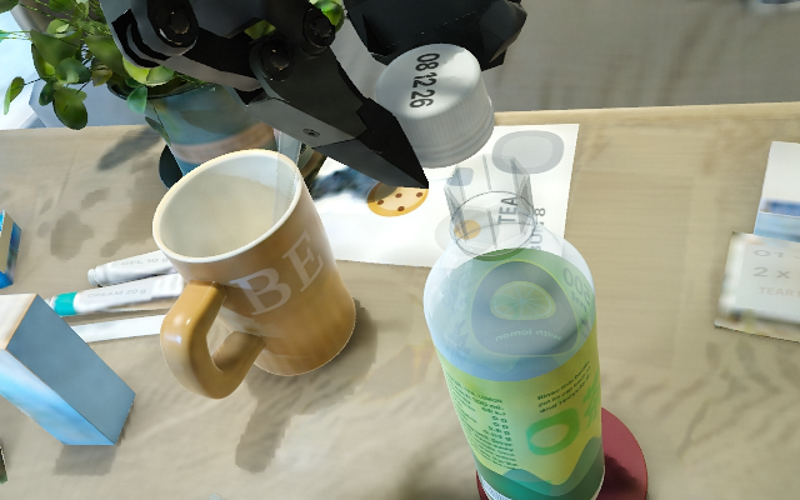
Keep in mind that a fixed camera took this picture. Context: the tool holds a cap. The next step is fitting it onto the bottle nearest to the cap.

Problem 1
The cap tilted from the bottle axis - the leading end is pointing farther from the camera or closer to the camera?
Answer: farther
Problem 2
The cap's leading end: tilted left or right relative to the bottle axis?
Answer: right
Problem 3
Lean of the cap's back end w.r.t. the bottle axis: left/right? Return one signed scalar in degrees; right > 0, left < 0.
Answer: -3
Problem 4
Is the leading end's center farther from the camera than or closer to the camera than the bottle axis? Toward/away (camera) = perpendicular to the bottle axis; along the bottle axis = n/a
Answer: farther
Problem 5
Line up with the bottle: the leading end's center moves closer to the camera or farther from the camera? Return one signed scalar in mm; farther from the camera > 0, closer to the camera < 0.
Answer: -6.9
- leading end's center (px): (442, 130)
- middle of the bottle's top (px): (485, 181)
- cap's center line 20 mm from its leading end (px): (426, 79)
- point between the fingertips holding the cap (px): (443, 132)
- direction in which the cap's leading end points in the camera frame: [0.28, 0.57, 0.77]
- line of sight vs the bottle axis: 48°
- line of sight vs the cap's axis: 47°
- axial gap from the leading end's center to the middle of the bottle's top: 17.7 mm
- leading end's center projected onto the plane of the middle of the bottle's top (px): (453, 173)
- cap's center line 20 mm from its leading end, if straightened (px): (429, 74)
